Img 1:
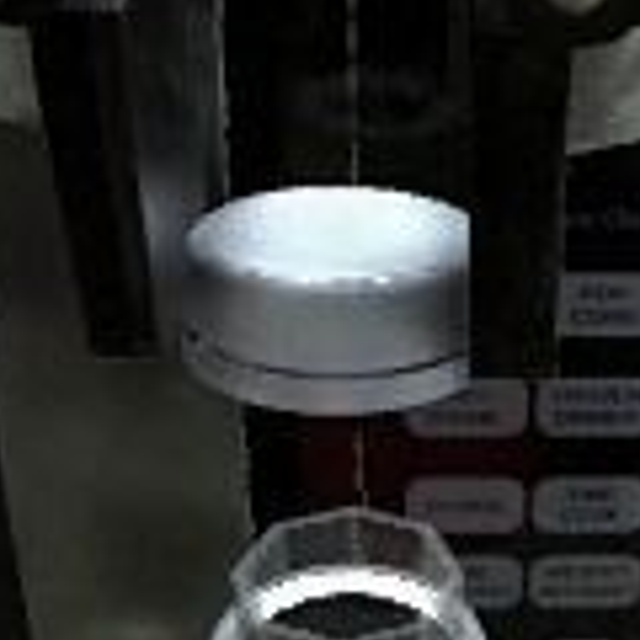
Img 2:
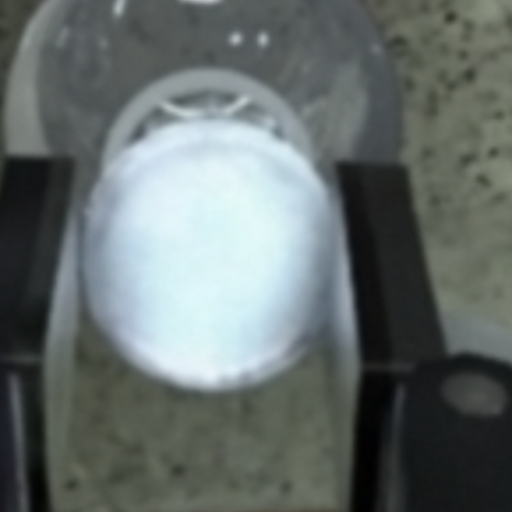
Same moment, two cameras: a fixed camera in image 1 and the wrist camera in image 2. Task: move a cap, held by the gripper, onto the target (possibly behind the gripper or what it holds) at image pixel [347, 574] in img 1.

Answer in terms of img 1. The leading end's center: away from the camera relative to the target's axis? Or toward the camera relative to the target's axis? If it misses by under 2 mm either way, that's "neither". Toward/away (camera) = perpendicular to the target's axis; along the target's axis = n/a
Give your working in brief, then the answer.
Img 1: leading end at [337, 351], target at [347, 574]
Img 2: leading end at [209, 248], target at [210, 193]
Let g be the gap along the axis, d the offset away from img 1's camera, and s the offset to the right in img 1
s ≈ -0.2 mm
In img 1 it looks 20.1 mm out along the axis: 0.78 g + 0.62 d = 20.1
In img 2 it looks 6.0 mm out along the axis: 0.23 g - 0.97 d - 0.08 s = 6.0
Solving: g = 25.8 mm, d = 0.0 mm
Answer: neither
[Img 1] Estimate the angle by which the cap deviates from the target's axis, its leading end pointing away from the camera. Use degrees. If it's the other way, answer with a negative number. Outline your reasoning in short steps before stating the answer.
If it were straight, the cap would be seen about 59° from end-on
It's seen about 67° from end-on
Its rear end leans 67 - 59 = 8° away from the camera, so its leading end points toward the camera
Answer: -8
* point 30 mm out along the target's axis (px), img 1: [338, 309]
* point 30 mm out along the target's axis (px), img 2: [211, 257]
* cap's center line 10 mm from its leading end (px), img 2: [210, 261]
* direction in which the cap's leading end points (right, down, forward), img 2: [-0.04, -0.19, 0.98]
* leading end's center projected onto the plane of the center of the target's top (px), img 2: [209, 195]
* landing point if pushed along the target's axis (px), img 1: [345, 575]
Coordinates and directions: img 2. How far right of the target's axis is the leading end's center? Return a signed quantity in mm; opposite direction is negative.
-0.2
